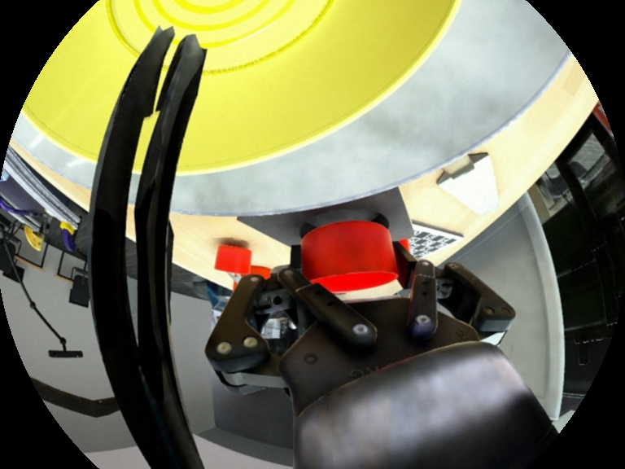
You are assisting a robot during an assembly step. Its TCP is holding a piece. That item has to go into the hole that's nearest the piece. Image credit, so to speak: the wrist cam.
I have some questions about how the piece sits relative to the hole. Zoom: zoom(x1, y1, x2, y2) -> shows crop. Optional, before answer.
zoom(240, 150, 430, 340)
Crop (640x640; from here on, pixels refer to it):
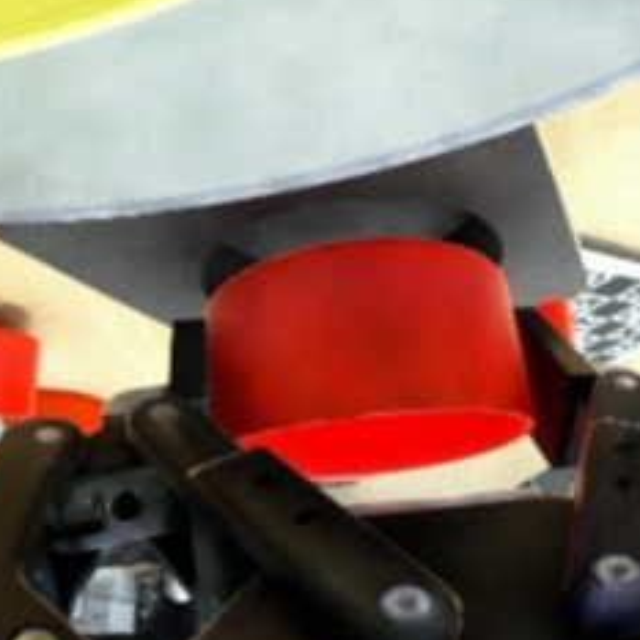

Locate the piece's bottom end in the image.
[354, 302]

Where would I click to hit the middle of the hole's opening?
[352, 276]

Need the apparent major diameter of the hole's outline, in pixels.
305 px

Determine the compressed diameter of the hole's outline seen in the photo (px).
130 px

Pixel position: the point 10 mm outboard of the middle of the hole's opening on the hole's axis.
[356, 313]

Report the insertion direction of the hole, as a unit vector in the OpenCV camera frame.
[-0.04, -0.91, 0.42]

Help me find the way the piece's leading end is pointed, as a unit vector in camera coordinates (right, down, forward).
[-0.05, -0.91, 0.41]

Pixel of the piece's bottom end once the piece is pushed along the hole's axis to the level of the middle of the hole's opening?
[350, 259]

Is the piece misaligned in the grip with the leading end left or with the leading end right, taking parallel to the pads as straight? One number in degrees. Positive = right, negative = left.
-0.1

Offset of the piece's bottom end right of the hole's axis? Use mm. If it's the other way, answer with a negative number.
-0.1

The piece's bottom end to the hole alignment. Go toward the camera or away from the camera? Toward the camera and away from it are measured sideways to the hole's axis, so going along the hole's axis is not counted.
Away

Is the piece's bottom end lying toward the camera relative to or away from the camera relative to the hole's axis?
Toward
